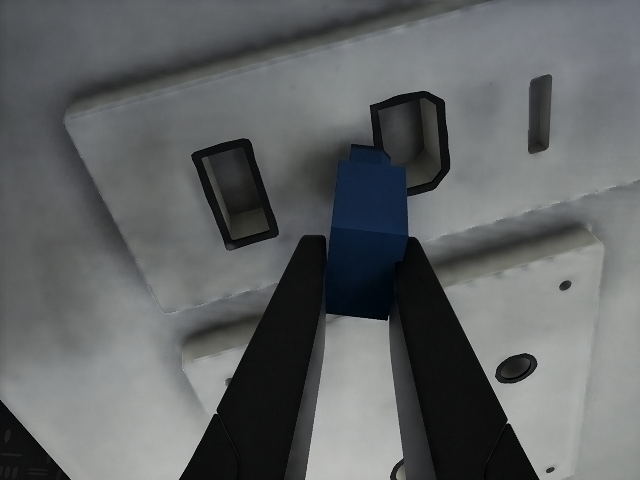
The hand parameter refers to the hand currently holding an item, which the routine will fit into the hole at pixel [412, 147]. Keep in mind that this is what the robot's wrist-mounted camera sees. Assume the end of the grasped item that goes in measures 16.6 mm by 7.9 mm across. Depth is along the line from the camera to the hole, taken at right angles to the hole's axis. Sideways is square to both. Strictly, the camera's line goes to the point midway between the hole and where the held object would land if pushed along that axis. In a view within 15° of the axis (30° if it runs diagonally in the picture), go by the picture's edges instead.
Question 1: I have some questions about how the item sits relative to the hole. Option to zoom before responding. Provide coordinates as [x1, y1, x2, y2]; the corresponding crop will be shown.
[260, 70, 510, 320]
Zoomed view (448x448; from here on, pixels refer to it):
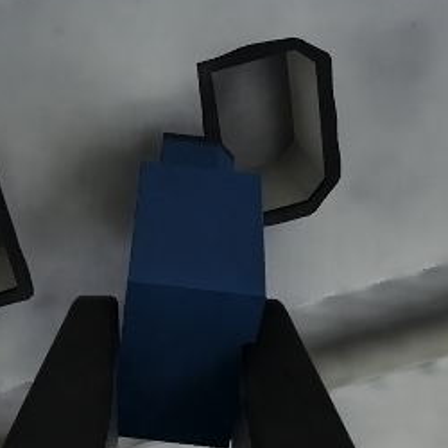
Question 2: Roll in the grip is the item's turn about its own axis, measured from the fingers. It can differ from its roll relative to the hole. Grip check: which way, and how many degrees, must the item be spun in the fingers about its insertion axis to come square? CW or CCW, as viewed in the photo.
CCW 6°
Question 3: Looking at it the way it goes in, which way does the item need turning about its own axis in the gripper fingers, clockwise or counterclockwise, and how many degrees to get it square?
6° counterclockwise
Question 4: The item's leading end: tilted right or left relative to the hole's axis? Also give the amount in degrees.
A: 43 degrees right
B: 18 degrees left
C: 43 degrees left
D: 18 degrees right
D
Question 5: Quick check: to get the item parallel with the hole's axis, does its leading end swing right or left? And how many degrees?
18 degrees left
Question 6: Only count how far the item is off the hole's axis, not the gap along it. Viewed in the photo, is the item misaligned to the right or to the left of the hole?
Left
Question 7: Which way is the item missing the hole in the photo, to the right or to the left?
It's missing it to the left.
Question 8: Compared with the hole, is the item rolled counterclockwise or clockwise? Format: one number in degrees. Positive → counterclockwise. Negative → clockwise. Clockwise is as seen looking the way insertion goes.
-16
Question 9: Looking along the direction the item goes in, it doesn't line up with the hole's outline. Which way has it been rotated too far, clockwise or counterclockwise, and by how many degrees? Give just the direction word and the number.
clockwise 16
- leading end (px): (190, 198)
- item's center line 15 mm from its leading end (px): (185, 287)
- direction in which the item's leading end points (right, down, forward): [0.09, -0.68, 0.72]
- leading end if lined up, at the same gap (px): (282, 150)
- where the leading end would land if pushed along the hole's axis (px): (183, 185)
